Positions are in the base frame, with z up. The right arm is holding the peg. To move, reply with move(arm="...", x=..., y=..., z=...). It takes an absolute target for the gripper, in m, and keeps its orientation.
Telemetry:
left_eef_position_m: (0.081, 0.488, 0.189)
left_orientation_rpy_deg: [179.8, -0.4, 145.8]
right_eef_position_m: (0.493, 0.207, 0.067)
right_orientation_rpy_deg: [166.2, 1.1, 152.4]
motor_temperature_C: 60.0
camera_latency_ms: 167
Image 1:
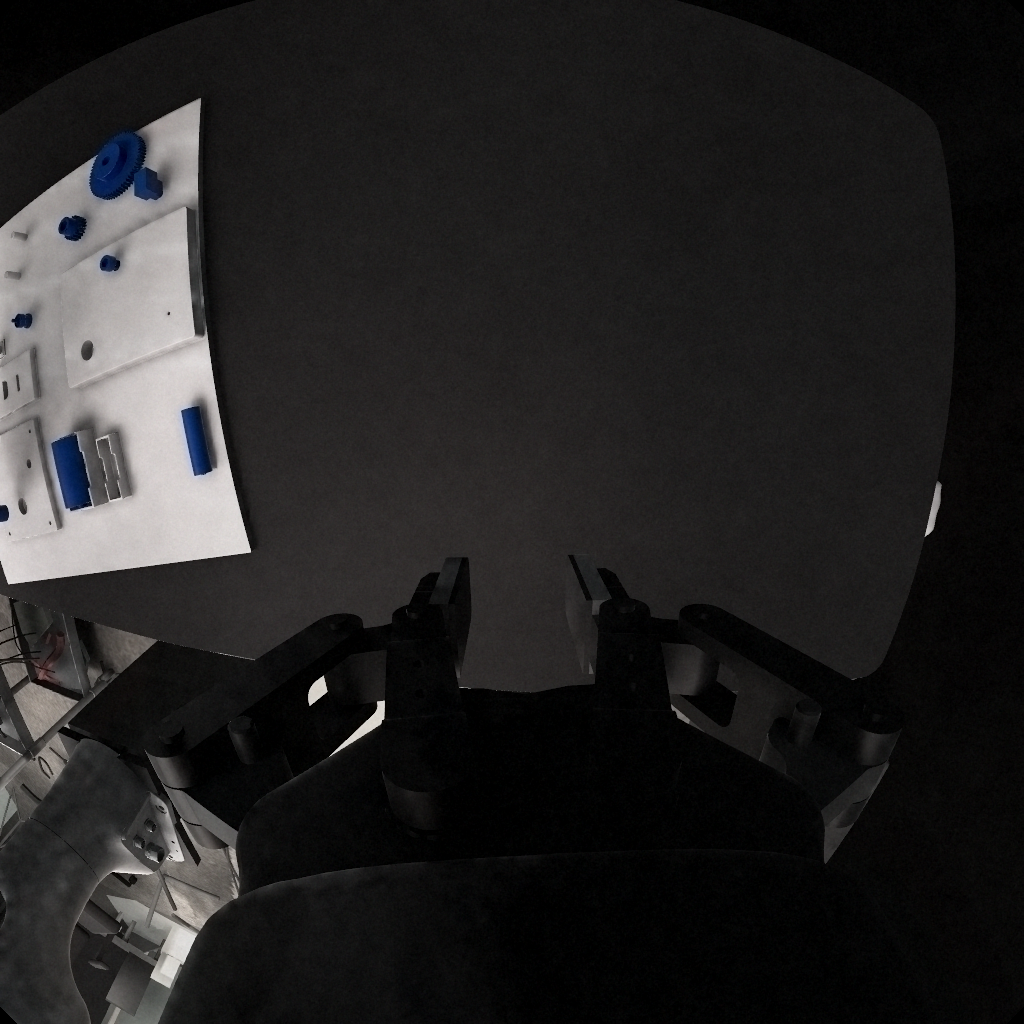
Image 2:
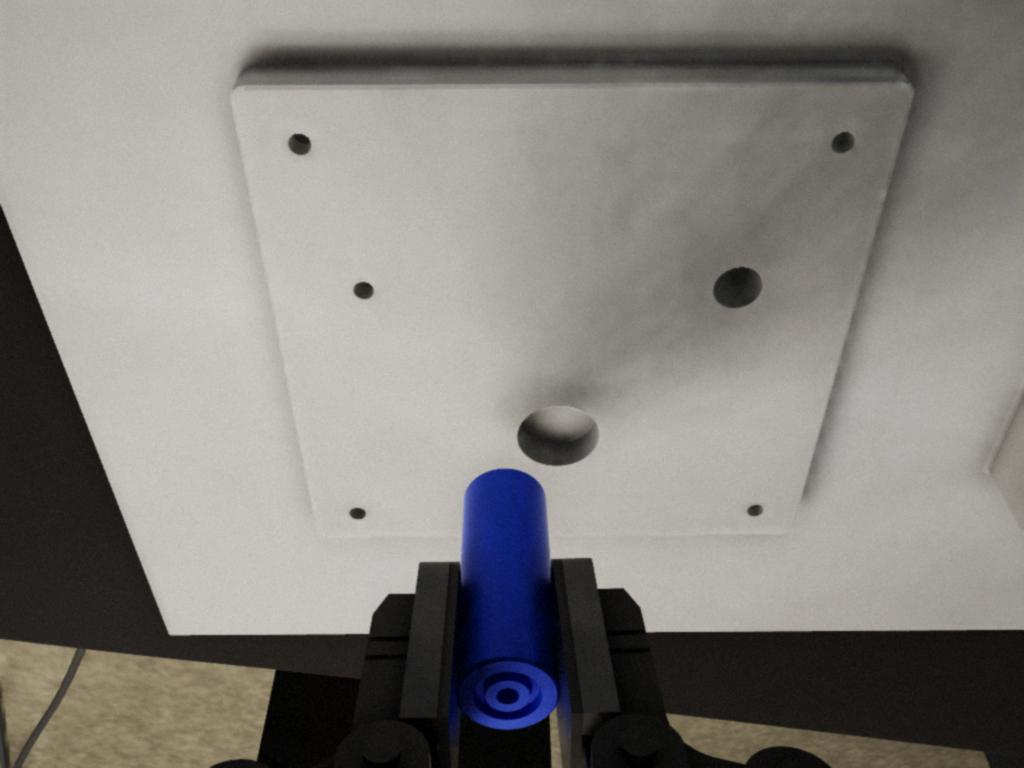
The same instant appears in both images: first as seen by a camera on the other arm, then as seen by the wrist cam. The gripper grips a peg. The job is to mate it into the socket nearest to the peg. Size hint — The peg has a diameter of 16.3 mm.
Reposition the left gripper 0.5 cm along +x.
move(arm="left", x=0.086, y=0.488, z=0.189)
